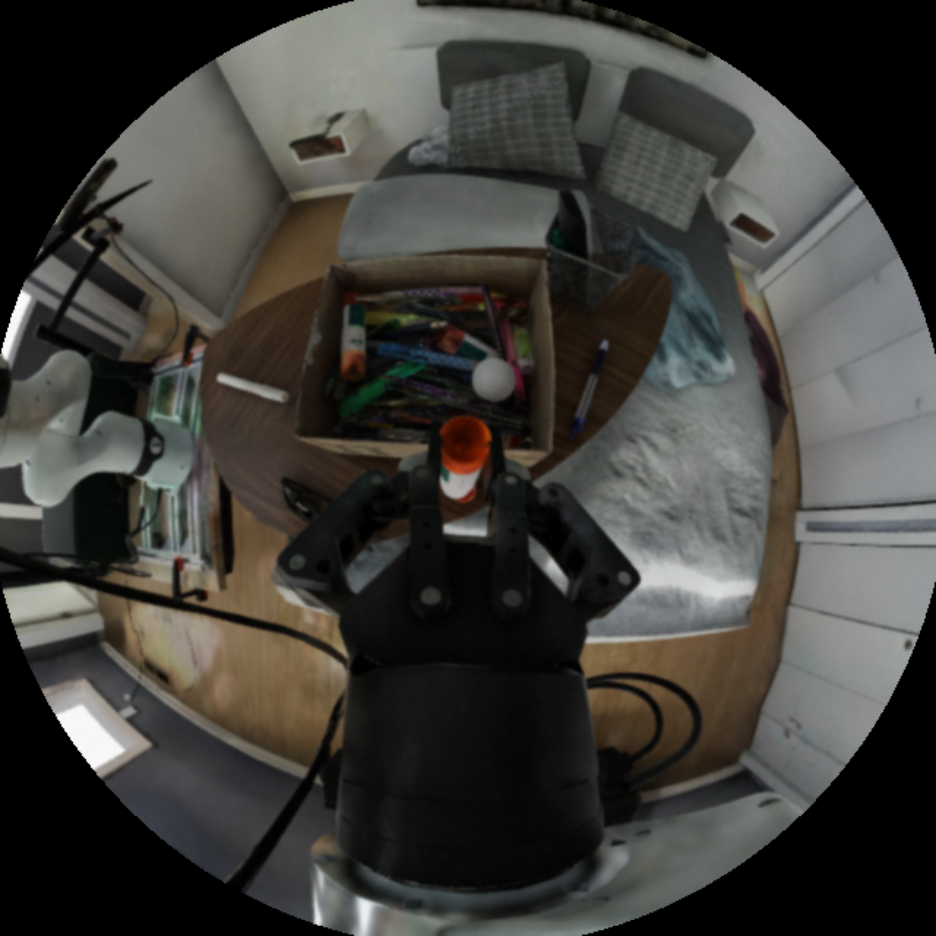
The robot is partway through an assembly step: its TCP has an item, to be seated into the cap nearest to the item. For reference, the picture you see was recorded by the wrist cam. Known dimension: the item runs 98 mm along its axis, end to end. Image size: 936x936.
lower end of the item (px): [456, 483]
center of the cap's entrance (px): [462, 489]
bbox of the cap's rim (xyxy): [451, 477, 474, 500]
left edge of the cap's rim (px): [451, 489]
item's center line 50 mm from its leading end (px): [459, 466]
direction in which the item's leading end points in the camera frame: [-0.08, 0.27, 0.96]

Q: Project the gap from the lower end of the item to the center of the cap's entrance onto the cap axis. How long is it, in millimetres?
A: Can't tell exactly when looking along the axis: about 76 to 111 mm. A side view would settle it.
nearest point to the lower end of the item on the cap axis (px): [456, 484]
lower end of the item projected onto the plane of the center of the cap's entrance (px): [462, 488]

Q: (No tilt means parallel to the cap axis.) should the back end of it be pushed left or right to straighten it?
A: left

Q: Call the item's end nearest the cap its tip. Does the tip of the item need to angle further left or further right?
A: Further right

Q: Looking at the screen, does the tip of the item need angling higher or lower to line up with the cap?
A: Higher
